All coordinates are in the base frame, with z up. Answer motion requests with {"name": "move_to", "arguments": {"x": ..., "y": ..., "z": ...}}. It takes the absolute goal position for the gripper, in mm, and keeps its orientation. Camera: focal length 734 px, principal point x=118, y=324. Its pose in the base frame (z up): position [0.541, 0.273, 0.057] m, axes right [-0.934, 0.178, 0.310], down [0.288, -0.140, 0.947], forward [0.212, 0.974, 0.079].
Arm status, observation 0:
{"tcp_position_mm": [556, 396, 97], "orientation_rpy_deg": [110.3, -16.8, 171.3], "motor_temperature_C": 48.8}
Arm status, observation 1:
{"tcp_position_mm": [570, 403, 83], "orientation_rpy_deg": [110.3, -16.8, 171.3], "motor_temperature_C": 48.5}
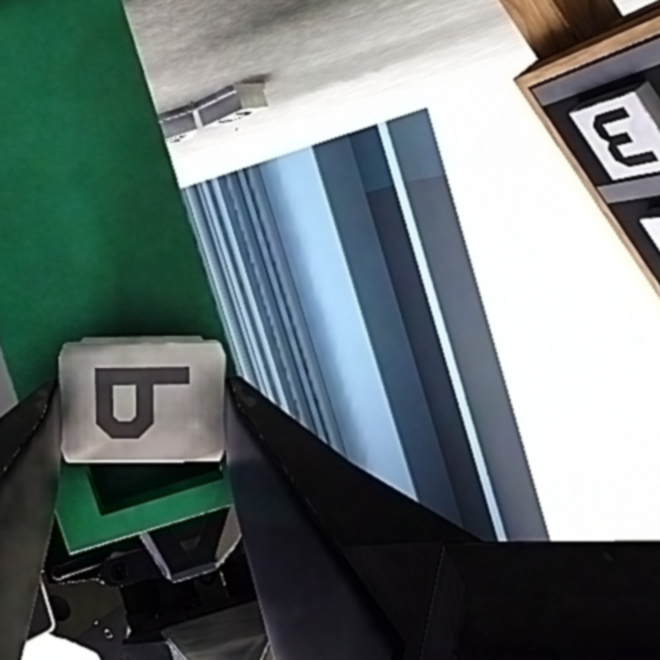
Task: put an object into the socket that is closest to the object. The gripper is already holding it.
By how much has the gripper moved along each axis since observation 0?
[14, 7, -14]
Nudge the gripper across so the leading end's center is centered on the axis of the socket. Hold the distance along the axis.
{"name": "move_to", "arguments": {"x": 573, "y": 403, "z": 93}}
